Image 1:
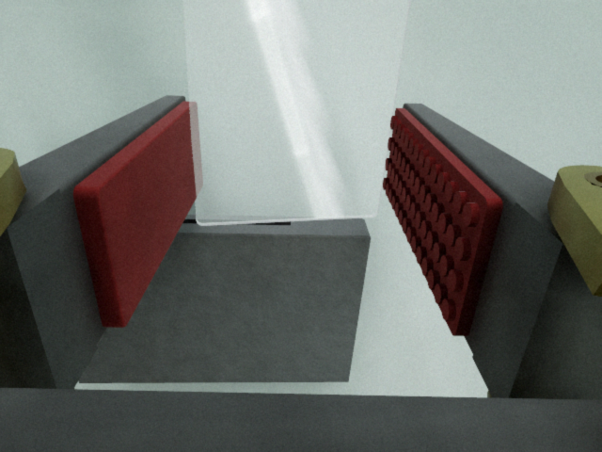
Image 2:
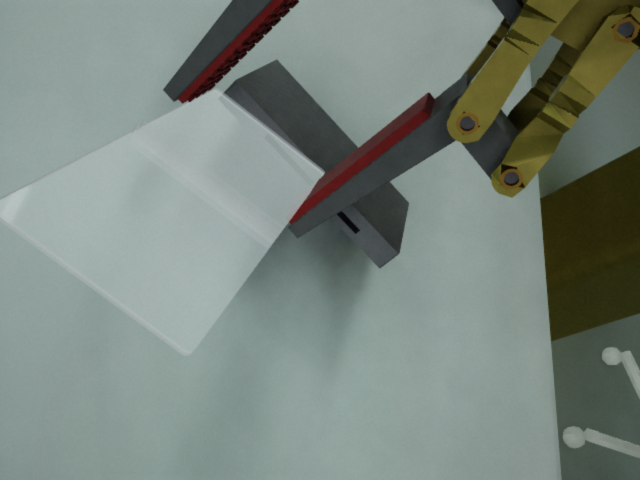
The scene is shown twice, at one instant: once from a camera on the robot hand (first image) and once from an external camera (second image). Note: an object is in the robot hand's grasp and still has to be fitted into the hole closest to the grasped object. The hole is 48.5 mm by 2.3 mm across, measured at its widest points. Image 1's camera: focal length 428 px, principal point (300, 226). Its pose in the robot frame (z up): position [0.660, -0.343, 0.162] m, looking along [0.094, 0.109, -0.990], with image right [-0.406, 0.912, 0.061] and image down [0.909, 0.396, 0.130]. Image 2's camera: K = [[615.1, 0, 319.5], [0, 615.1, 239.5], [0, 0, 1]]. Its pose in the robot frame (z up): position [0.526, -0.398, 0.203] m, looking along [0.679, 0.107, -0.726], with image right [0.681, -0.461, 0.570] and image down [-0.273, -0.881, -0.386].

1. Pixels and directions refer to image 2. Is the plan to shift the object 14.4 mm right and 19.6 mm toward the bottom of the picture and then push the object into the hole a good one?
Not yet. Tilt the object's tail end 3° right, pivoting on its leading end. Turn it 10° clockwise, as seen from its tail end. Then make that move, and slide it straight in.
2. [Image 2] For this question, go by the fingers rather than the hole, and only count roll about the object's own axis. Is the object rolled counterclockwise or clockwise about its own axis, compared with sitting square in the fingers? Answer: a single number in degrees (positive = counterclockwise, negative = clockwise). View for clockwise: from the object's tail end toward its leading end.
13
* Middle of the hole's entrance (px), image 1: (199, 221)
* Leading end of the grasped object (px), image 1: (290, 220)
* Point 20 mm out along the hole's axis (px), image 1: (194, 150)
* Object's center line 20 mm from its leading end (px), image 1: (294, 145)
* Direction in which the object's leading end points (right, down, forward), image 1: [-0.06, 0.89, 0.45]
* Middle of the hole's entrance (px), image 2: (312, 184)
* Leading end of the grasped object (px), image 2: (270, 131)
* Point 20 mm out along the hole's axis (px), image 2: (300, 203)
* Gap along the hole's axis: 2.9 mm
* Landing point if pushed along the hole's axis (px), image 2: (272, 129)
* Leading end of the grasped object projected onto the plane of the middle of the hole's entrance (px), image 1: (290, 229)
